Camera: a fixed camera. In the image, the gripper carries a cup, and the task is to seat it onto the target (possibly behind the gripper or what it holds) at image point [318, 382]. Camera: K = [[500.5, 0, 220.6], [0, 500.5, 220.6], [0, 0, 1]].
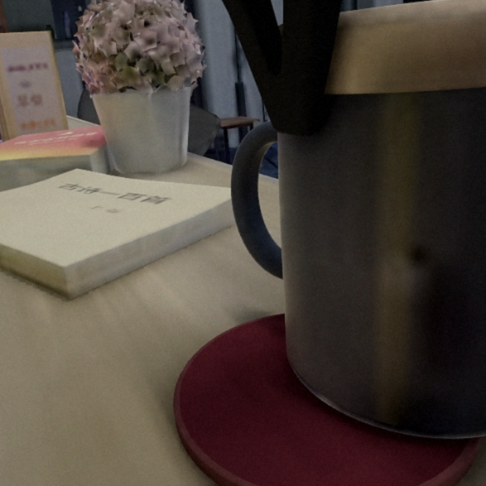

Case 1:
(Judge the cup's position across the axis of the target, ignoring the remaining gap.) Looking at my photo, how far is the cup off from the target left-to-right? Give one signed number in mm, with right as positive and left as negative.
+27.9 mm
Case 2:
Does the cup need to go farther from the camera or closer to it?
Closer to the camera, by 17.8 mm.
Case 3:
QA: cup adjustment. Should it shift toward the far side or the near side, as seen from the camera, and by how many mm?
Near side, 17.8 mm
